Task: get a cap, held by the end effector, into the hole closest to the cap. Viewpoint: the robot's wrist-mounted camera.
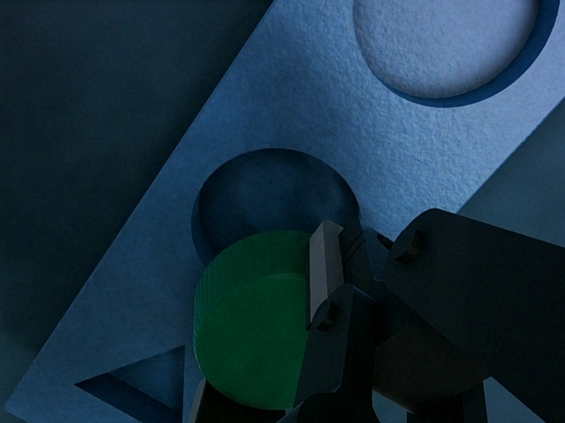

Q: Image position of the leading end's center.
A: (278, 301)
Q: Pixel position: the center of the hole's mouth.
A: (276, 230)
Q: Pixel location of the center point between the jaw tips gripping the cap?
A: (294, 335)
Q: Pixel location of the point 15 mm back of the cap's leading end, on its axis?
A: (285, 342)
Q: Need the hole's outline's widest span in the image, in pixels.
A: 172 px
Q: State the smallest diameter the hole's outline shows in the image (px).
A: 154 px
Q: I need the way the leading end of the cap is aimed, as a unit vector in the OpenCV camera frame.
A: [-0.11, -0.47, 0.88]
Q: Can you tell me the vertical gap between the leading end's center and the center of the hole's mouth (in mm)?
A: 6 mm
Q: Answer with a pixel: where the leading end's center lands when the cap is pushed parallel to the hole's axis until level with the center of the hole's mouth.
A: (280, 289)
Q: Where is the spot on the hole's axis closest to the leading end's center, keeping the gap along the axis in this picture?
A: (274, 241)
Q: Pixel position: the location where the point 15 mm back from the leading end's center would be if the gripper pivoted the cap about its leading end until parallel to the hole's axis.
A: (275, 337)
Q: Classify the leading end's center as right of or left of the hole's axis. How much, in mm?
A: right, 3 mm
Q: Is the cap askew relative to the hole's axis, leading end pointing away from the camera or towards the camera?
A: towards
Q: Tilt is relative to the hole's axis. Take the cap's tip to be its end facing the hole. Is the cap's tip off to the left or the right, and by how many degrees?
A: The left, 9°
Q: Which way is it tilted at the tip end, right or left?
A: left
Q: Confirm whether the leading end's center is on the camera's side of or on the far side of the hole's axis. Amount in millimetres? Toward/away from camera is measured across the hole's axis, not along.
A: far side, 17 mm
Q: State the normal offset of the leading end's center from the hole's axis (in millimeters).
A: 17 mm
